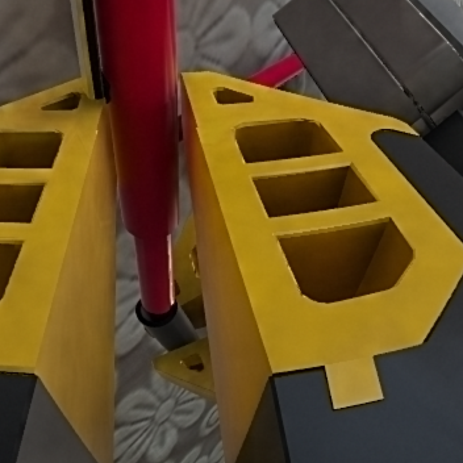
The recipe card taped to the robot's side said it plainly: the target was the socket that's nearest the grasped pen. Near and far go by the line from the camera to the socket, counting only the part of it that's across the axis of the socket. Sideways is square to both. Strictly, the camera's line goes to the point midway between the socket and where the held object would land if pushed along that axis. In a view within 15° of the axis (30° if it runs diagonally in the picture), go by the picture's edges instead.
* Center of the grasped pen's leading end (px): (158, 300)
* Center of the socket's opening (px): (156, 308)
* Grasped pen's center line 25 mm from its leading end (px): (153, 245)
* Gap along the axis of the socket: 0.0105 m
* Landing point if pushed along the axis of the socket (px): (168, 314)
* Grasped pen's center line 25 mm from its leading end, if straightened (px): (127, 256)
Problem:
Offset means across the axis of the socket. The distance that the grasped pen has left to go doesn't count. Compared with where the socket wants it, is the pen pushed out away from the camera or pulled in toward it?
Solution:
Pulled in
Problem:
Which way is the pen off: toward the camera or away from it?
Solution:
Toward the camera, 3.2 mm.
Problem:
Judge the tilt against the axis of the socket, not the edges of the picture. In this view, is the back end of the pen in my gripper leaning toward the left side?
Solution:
No
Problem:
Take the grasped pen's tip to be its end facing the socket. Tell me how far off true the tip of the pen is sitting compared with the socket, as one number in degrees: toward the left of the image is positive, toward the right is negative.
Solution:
13°
